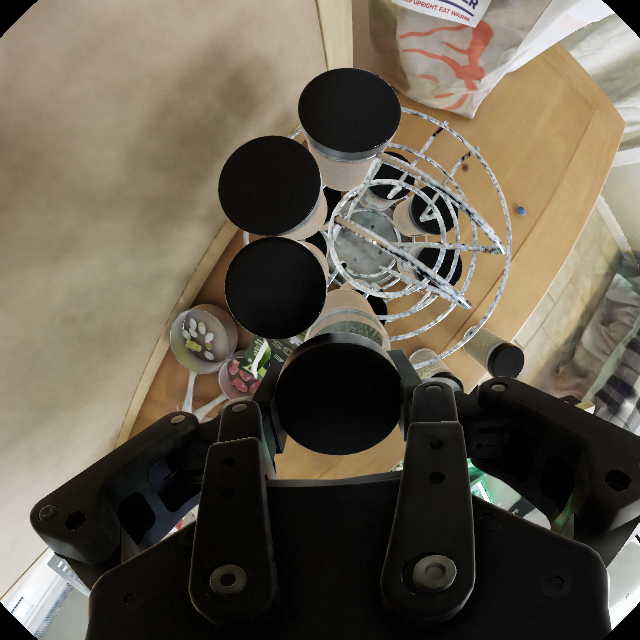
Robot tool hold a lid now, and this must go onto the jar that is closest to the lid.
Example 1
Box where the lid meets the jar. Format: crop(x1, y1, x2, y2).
crop(240, 300, 430, 490)
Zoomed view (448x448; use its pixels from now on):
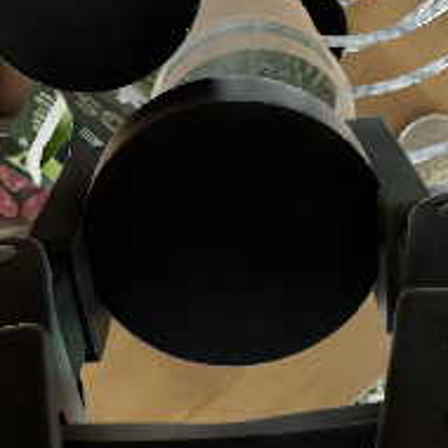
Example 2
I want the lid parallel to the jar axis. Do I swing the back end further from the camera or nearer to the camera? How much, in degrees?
0°
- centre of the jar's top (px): [252, 124]
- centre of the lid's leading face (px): [233, 210]
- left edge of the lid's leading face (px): [93, 218]
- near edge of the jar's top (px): [245, 21]
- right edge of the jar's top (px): [356, 116]
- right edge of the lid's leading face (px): [372, 197]
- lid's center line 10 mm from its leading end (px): [235, 242]
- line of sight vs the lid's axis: 28°
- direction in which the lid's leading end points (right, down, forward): [0.03, -0.24, 0.97]
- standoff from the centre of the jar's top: 38.2 mm
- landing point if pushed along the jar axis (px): [231, 125]
